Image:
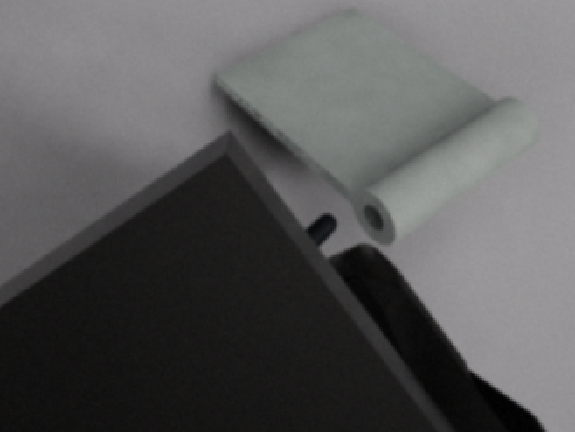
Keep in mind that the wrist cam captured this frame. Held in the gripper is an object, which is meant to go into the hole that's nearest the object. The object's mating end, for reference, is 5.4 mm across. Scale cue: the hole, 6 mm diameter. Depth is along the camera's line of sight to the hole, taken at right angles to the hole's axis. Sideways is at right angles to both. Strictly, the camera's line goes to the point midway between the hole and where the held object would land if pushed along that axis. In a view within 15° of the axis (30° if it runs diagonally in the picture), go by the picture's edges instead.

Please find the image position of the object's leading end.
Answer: [333, 217]
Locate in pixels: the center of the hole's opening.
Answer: [373, 217]
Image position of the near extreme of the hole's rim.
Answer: [379, 213]
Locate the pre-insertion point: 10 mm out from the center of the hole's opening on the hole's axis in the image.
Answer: [338, 241]
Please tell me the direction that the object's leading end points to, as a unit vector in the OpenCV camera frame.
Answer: [0.72, -0.64, 0.27]
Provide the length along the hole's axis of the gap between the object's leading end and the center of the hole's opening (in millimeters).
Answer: 10.3 mm
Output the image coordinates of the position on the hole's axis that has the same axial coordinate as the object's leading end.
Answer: [337, 241]
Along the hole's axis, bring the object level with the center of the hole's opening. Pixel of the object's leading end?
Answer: [370, 193]
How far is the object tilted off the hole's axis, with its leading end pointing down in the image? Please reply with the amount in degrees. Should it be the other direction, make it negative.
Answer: -11
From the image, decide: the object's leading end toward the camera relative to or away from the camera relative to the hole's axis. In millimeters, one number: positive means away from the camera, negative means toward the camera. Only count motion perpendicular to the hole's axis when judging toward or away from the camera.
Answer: -4.5
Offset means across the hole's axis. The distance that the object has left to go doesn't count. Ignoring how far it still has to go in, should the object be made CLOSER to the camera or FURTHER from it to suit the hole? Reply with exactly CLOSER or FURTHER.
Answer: FURTHER
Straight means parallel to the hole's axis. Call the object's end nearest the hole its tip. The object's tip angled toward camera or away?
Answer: toward
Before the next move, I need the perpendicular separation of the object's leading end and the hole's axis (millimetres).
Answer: 6.3 mm
